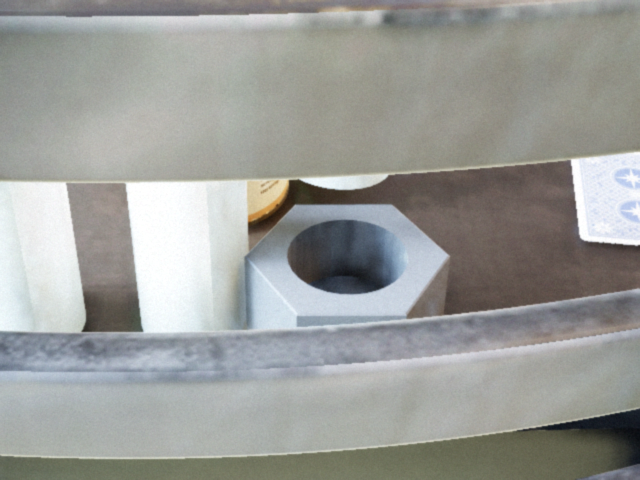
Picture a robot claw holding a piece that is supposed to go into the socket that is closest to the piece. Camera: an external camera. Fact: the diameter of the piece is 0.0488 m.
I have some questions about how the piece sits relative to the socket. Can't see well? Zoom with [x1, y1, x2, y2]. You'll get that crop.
[210, 100, 490, 380]
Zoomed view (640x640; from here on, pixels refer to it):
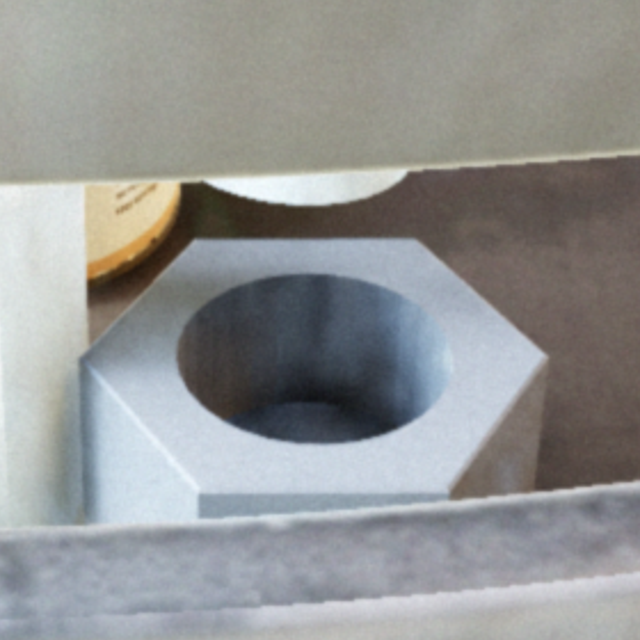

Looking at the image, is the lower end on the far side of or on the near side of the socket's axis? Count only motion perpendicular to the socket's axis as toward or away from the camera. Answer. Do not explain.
Far side

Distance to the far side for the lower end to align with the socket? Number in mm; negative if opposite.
-25.4

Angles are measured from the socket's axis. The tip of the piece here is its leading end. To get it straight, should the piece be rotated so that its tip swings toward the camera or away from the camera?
Away from the camera

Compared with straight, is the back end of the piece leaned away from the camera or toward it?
Away from the camera

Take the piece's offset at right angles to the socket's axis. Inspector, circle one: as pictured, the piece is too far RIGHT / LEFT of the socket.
Left
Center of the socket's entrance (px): (314, 355)
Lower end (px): (283, 132)
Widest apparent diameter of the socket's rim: 276 px
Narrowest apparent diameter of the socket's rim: 170 px
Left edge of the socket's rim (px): (176, 350)
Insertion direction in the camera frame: [-0.02, 0.79, 0.61]
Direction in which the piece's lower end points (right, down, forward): [-0.12, 0.81, 0.57]
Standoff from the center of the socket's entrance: 31.7 mm
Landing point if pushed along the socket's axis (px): (279, 271)
